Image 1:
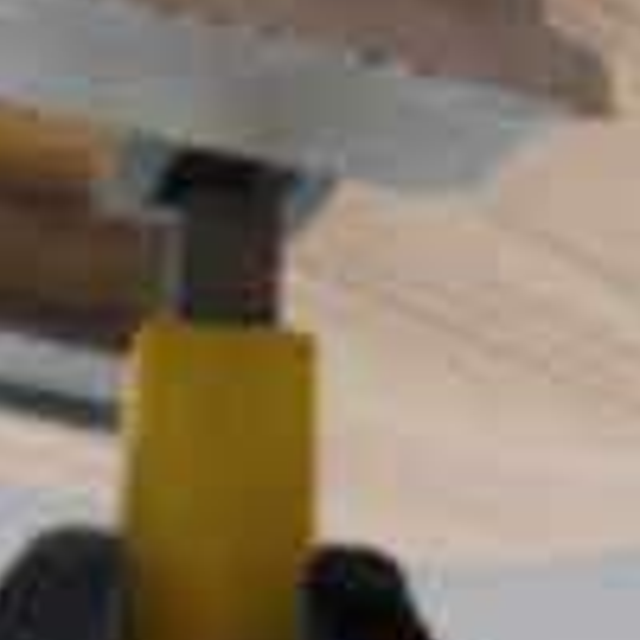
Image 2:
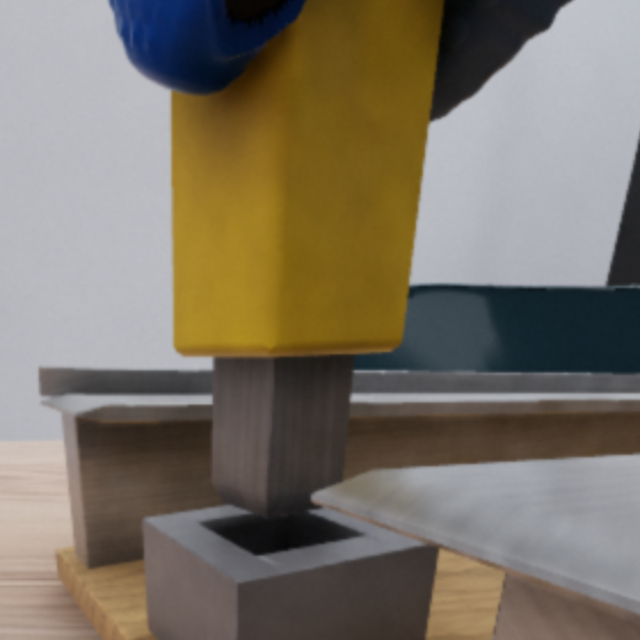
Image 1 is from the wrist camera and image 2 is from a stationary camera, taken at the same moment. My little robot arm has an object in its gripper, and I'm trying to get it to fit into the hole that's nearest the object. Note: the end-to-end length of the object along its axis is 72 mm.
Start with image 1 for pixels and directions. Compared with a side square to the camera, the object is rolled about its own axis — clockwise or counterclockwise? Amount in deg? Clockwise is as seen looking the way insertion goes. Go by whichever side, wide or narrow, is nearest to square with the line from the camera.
Hard to tell from this view: probably between 14° clockwise and 17° counterclockwise. I'd look again from closer, or from another side.

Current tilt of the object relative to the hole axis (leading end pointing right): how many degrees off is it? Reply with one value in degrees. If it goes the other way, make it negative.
+1
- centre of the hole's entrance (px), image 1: (222, 185)
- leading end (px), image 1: (225, 208)
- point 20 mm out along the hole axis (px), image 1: (218, 336)
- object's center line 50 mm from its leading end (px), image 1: (206, 617)
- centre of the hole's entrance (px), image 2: (277, 528)
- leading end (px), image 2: (273, 505)
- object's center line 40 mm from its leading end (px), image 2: (293, 134)
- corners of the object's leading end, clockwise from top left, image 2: (216, 503), (279, 492), (334, 508), (267, 521)
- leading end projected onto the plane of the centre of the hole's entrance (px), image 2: (273, 528)
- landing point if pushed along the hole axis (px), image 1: (226, 186)

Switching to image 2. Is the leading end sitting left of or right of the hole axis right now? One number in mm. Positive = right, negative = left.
-0.5

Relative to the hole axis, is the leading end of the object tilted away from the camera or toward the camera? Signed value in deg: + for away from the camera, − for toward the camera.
-1

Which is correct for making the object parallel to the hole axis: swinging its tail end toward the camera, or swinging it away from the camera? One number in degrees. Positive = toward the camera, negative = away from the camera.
+1

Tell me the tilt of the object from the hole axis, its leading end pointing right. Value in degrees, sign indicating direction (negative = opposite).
-1
